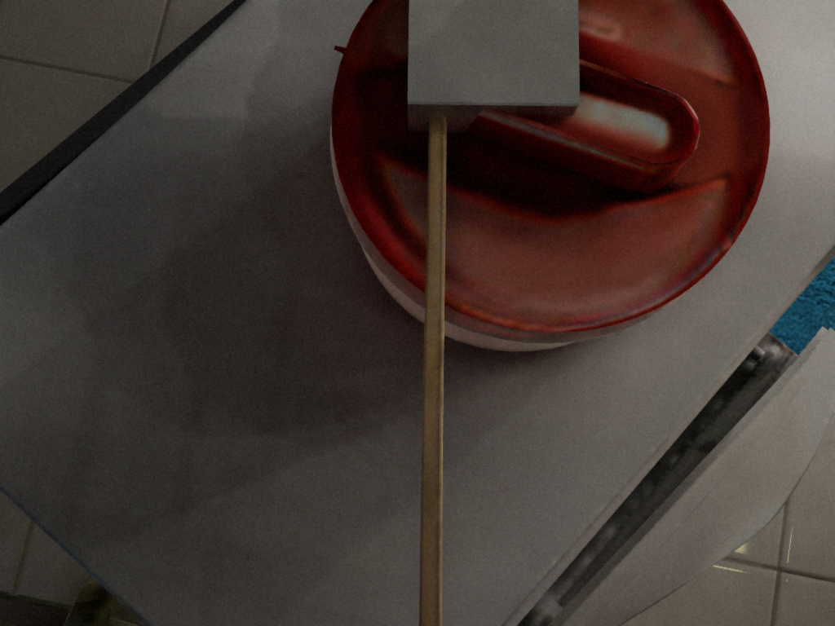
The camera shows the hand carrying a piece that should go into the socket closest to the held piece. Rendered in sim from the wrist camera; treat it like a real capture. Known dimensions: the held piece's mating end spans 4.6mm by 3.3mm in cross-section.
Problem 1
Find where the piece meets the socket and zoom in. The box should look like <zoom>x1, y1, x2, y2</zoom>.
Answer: <zoom>340, 60, 520, 240</zoom>
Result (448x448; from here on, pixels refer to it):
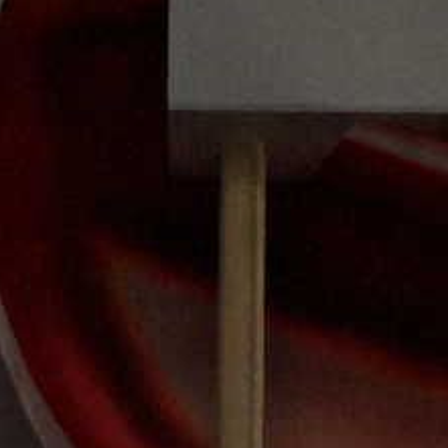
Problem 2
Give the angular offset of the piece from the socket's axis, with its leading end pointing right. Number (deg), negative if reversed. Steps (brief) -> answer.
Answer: Leading end at (242, 150)
30 mm back along its center line: (239, 417)
If it were straight, that would be at (239, 430)
The difference has a component of 0.3 px left
At about 9.82 px/mm, that's 0.3 / 9.82 = 0.0 mm
Its back end leans asin(0.0 / 30) = 0° that way
Answer: 0
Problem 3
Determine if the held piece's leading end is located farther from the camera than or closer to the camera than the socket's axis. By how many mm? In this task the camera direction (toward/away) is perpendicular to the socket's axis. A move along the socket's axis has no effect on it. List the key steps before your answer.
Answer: Leading end at (242, 150), socket at (239, 162)
Gap along the axis ≈ 1.2 mm
Pushed straight in, it lands at (242, 139)
Its miss has a component of 23.4 px closer to the camera
Scale that way ≈ 3.71 px/mm
Offset = 23.4 / 3.71 = 6.3 mm
Answer: 6.3 mm closer
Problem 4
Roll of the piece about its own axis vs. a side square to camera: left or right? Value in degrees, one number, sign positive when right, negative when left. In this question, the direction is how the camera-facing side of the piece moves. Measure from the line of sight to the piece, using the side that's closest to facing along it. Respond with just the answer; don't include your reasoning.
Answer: -6
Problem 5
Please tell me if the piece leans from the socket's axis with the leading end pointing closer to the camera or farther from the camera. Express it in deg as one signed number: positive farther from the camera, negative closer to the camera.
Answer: 8
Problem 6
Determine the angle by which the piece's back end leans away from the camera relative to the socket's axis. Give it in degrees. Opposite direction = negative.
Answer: -8
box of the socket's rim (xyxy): [212, 154, 266, 171]
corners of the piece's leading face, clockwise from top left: (220, 143), (262, 140), (265, 157), (223, 159)
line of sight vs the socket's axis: 68 degrees
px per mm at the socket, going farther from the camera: 3.6
